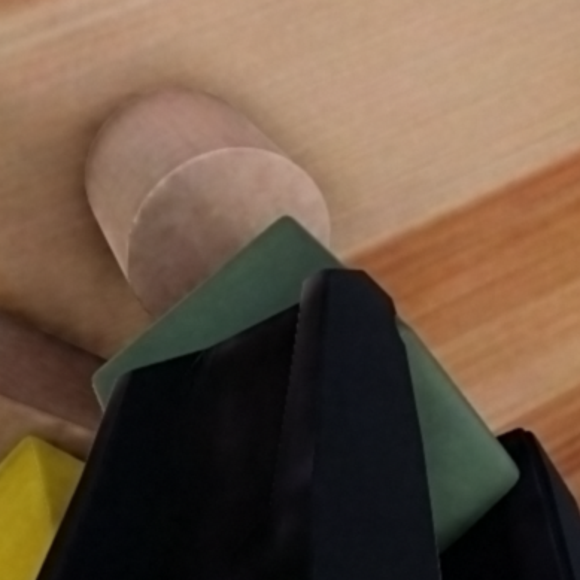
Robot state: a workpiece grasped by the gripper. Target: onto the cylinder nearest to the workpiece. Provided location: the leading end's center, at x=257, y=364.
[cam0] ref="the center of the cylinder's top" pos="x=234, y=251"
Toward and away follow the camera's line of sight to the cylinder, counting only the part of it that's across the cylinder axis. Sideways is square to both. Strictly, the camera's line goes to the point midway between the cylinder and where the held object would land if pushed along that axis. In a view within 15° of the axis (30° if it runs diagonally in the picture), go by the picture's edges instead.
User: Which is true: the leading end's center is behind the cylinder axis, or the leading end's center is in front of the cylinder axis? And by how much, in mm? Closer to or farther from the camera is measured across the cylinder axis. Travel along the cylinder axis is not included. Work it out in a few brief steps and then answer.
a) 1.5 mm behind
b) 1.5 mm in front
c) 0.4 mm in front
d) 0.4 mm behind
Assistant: Leading end at x=257, y=364, cylinder at x=234, y=251
Gap along the axis ≈ 21.2 mm
Pushed straight on, it lands at x=203, y=285
Its miss has a component of 9.9 px away from the viewer
Scale that way ≈ 6.51 px/mm
Offset = 9.9 / 6.51 = 1.5 mm
Final answer: a

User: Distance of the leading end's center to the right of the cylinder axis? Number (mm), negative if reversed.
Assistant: -6.0

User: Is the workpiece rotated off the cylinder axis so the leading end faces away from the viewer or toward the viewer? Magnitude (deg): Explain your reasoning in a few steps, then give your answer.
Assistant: If it were straight, the workpiece would be seen about 37° from end-on
It's seen about 37° from end-on
Its back end leans 37 - 37 = 0°
Final answer: 0 degrees

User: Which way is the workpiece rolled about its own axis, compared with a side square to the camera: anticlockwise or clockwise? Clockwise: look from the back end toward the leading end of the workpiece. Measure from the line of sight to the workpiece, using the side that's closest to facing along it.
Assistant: Anticlockwise
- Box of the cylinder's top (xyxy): [126, 148, 332, 343]
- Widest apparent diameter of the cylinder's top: 214 px
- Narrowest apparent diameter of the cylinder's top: 186 px
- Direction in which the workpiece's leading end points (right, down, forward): [-0.43, -0.47, 0.77]
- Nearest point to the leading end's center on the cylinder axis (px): x=293, y=325
